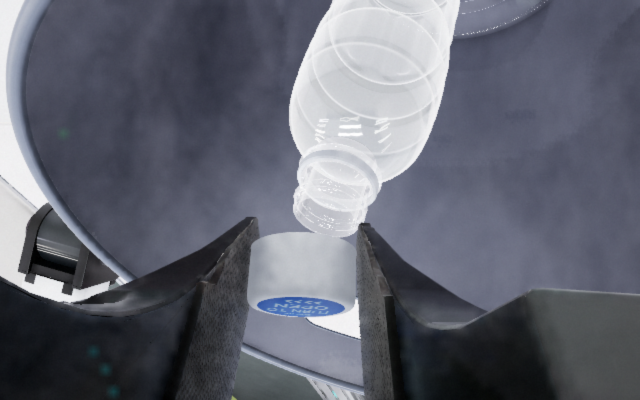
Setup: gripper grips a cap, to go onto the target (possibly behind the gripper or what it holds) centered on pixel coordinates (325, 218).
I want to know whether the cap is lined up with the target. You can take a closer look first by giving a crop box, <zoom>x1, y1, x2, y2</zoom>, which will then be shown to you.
<zoom>200, 80, 470, 350</zoom>
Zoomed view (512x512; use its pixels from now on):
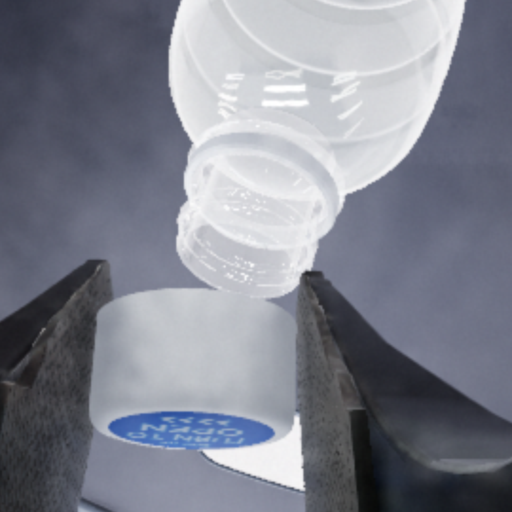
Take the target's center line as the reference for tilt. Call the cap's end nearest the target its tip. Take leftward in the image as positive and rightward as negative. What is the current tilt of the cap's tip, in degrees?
16°
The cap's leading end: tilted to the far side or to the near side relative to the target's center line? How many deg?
near side, 9 deg
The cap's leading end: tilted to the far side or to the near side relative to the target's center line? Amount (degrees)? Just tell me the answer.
near side, 9 deg
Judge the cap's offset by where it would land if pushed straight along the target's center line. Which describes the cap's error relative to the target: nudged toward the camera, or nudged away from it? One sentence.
It's nudged toward the camera.
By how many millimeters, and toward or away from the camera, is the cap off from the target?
17.7 mm toward the camera.
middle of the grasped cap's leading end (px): (196, 325)
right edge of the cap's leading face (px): (295, 332)
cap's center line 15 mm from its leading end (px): (192, 421)
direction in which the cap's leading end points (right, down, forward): [0.03, -0.90, 0.44]
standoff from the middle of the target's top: 25.6 mm
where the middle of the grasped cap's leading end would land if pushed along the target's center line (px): (239, 201)
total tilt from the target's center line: 18 deg
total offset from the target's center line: 18.0 mm
